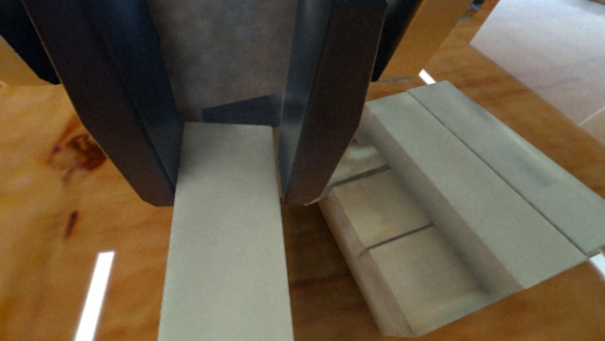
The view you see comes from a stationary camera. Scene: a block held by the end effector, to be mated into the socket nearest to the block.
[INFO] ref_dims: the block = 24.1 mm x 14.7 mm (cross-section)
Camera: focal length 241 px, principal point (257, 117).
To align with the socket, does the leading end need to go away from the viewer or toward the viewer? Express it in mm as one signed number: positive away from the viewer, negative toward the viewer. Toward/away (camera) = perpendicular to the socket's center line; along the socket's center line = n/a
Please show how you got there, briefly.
Leading end at (227, 135), socket at (242, 119)
Gap along the axis ≈ 4.3 mm
Pushed straight in, it lands at (224, 125)
Its miss has a component of 0.8 px away from the viewer
Scale that way ≈ 2.12 px/mm
Offset = 0.8 / 2.12 = 0.4 mm
So: -0.4

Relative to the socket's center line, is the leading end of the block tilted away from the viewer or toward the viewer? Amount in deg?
9° toward

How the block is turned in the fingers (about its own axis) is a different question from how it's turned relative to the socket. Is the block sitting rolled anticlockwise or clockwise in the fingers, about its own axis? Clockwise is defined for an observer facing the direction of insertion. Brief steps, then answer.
Across its leading end, its midline runs from (185, 133) to (266, 137)
Square in the fingers, that would run from (186, 137) to (267, 133)
So it's rolled about 10° clockwise
So: clockwise

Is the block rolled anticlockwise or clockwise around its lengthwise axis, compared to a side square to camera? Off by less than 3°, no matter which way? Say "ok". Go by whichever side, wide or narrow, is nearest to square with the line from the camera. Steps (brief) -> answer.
Across its leading end, its midline runs from (185, 133) to (266, 137)
Square to the camera, that would run from (185, 135) to (267, 135)
So it's rolled about 5° clockwise
So: clockwise

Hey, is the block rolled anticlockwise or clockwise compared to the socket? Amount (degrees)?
11° clockwise

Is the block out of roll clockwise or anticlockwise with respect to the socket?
clockwise

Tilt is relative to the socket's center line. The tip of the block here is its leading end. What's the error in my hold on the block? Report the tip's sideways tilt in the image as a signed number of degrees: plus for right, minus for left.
13°

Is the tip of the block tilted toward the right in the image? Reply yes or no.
yes

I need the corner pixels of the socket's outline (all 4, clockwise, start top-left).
(195, 110), (282, 91), (279, 126), (206, 143)

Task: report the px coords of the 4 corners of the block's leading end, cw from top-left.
(184, 120), (272, 125), (261, 147), (186, 145)

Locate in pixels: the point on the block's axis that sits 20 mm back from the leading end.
(226, 205)

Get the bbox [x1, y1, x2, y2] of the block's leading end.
[184, 120, 272, 147]

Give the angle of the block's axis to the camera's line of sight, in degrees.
62
